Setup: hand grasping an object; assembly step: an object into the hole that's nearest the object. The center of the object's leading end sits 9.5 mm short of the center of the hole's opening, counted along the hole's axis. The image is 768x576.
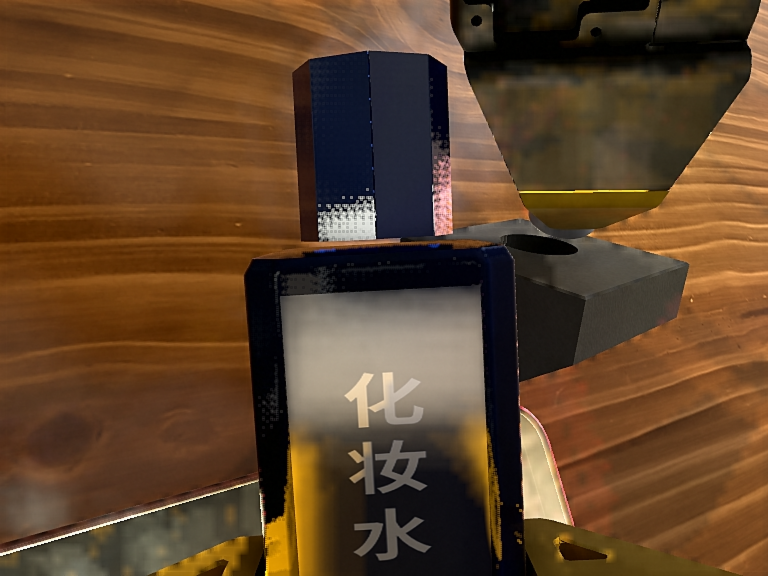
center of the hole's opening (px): (538, 244)
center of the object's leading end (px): (562, 219)
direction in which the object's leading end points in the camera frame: [-0.02, 0.73, 0.68]
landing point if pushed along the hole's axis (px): (556, 247)

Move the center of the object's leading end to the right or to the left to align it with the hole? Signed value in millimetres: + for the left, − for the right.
+6

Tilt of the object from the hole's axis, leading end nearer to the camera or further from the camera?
further

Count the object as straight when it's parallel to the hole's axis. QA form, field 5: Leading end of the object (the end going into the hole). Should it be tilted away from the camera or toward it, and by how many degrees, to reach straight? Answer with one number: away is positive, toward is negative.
-25°

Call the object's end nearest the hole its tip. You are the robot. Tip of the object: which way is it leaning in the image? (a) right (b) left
b

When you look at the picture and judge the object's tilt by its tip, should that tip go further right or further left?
The tip should go further right.
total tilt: 25°
